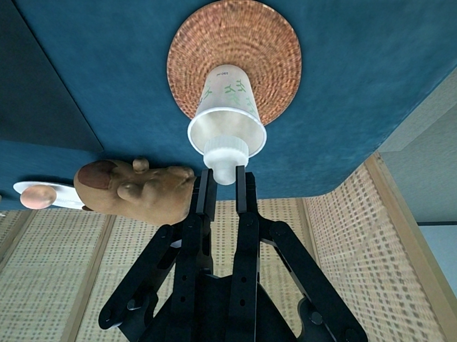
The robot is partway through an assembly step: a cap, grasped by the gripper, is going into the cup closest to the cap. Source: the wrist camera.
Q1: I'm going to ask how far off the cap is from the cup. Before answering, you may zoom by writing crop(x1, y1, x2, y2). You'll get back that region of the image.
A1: crop(140, 40, 290, 190)
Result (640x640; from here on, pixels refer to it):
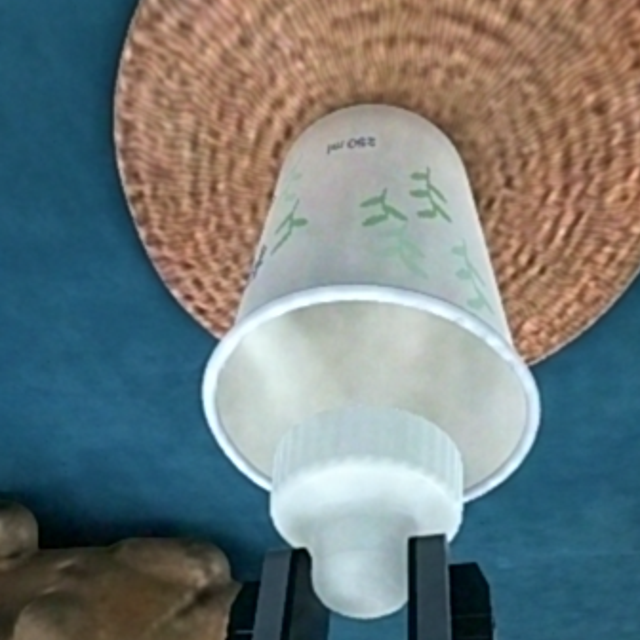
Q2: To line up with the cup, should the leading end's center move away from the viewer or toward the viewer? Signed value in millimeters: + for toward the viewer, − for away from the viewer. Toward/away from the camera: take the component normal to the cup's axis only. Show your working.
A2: Leading end at (368, 469), cup at (374, 425)
Gap along the axis ≈ 14.4 mm
Pushed straight in, it lands at (369, 416)
Its miss has a component of 8.9 px toward the viewer
Scale that way ≈ 3.08 px/mm
Offset = 8.9 / 3.08 = 2.9 mm
So: -2.9
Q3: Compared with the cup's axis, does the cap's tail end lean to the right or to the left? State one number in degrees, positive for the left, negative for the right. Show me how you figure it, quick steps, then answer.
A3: Leading end at (368, 469)
30 mm back along its center line: (362, 596)
If it were straight, that would be at (366, 596)
The difference has a component of 3.3 px to the left
At about 5.39 px/mm, that's 3.3 / 5.39 = 0.6 mm
Its tail end leans asin(0.6 / 30) = 1° that way, so its leading end points to the right
So: 1
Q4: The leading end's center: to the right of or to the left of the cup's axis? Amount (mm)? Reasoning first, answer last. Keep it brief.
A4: Leading end at (368, 469), cup at (374, 425)
Gap along the axis ≈ 14.4 mm
Pushed straight in, it lands at (369, 416)
Its miss has a component of 5.9 px to the left
Scale that way ≈ 4.56 px/mm
Offset = 5.9 / 4.56 = 1.3 mm
So: 1.3 mm left
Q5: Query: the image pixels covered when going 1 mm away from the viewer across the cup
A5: 3.0
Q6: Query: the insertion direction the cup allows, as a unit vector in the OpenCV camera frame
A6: [0.01, -0.86, 0.51]
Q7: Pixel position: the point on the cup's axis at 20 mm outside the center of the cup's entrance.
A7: (374, 499)
